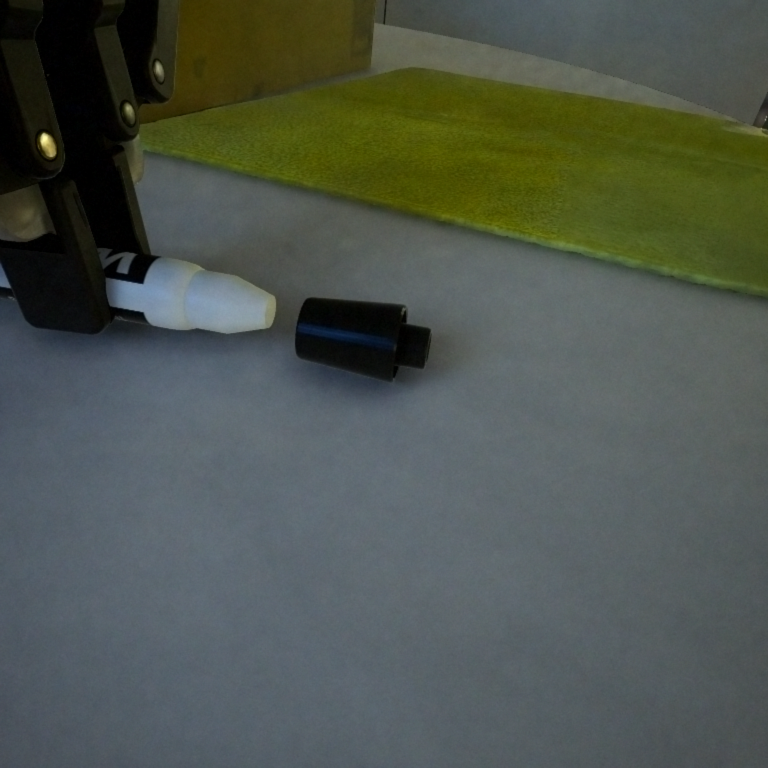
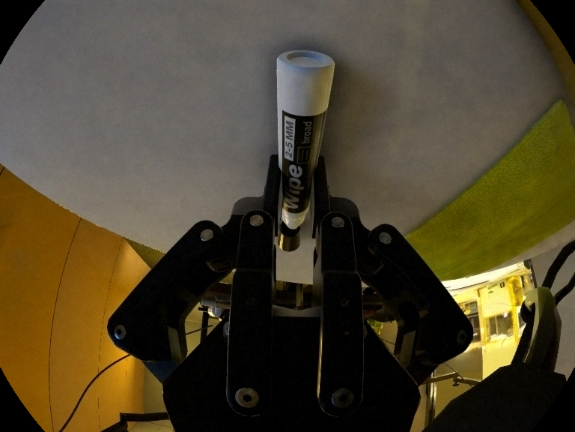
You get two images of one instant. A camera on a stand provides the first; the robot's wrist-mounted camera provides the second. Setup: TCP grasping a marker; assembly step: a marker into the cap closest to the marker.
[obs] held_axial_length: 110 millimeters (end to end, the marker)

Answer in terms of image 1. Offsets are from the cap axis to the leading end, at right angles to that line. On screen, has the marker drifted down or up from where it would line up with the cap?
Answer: Up

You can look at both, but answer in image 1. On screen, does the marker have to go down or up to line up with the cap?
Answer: Down

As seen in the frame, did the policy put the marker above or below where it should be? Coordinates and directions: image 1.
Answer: Above
